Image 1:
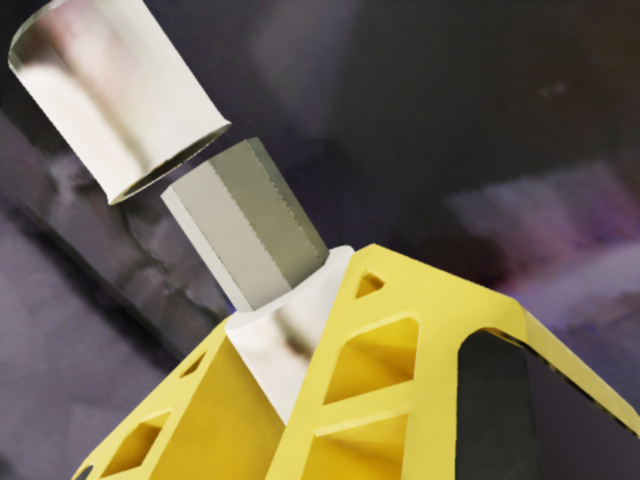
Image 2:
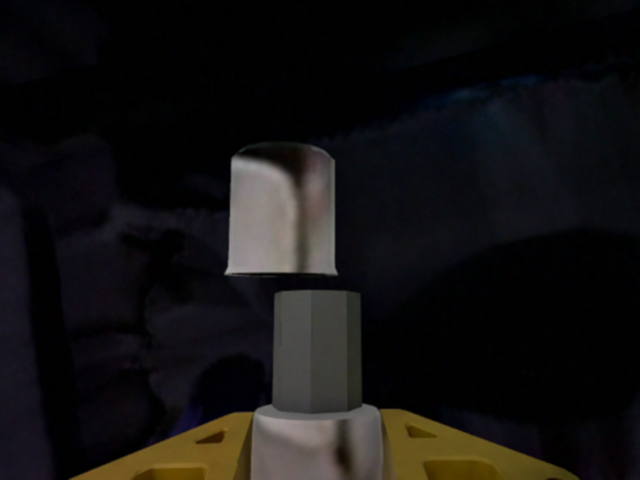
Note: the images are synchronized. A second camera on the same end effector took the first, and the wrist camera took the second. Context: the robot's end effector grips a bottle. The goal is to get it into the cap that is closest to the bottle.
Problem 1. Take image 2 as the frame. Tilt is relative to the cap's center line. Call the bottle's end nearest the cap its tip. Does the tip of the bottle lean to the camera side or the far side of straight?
It leans to the far side, by 5.0°.
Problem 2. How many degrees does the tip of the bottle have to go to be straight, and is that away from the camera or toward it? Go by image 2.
5.0°, toward the camera
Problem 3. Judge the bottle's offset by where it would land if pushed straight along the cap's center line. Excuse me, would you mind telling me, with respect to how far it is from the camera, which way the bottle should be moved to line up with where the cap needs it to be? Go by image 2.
Farther from the camera
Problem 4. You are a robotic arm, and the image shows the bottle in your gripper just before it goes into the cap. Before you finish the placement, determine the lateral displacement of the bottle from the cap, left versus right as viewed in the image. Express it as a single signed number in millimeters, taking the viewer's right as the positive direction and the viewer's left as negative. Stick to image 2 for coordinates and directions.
+7.2 mm
